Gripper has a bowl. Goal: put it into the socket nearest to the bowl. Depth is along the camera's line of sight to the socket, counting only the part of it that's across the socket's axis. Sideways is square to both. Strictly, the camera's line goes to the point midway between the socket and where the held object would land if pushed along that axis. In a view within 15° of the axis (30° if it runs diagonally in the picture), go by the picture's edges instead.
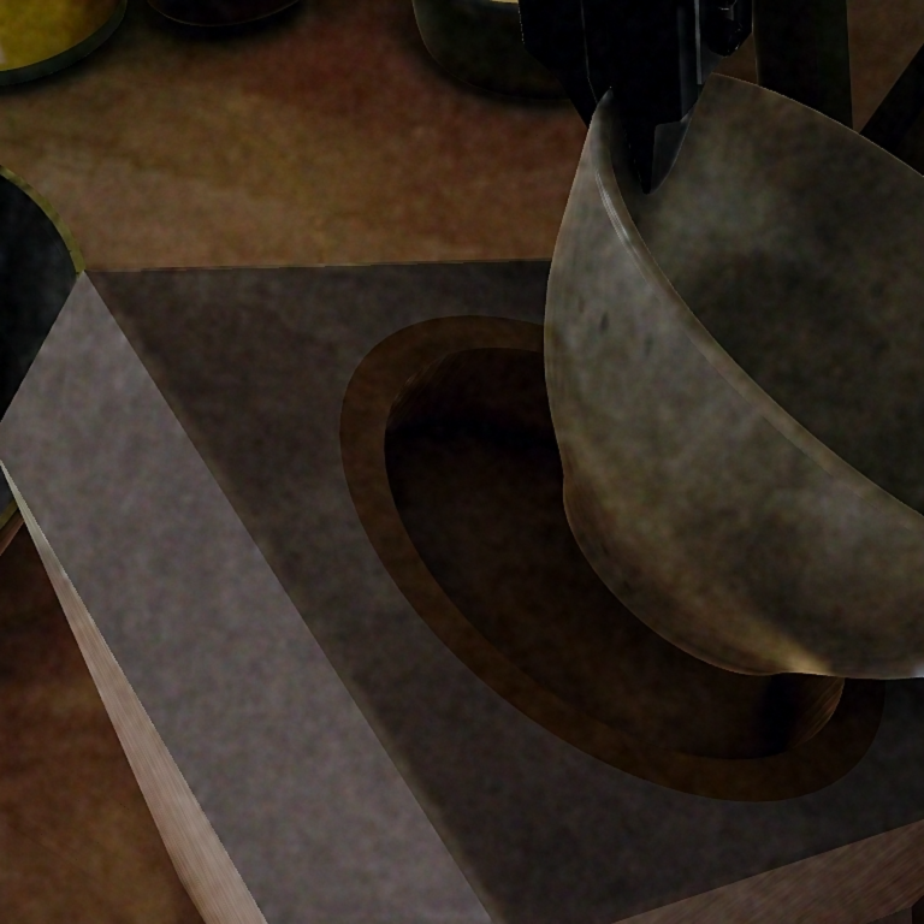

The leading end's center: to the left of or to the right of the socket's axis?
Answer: right
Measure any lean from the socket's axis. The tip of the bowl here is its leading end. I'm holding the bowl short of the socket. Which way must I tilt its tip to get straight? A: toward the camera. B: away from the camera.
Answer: B
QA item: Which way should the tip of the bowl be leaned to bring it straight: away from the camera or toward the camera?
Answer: The tip should be leaned 3° away from the camera.
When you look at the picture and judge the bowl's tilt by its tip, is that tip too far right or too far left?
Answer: The tip is too far left.
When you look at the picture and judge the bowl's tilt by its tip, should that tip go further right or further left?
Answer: The tip should go further right.
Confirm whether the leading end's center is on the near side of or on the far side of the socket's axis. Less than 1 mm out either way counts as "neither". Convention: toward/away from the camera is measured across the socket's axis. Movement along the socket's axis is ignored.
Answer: far side
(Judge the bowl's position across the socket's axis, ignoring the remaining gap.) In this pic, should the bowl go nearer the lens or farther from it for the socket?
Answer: Nearer
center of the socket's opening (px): (622, 540)
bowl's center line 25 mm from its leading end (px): (778, 455)
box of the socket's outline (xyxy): [384, 347, 846, 758]
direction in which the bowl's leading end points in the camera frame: [-0.53, 0.67, 0.52]
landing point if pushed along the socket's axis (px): (682, 564)
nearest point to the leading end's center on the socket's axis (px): (628, 533)
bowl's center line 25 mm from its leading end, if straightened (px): (772, 456)
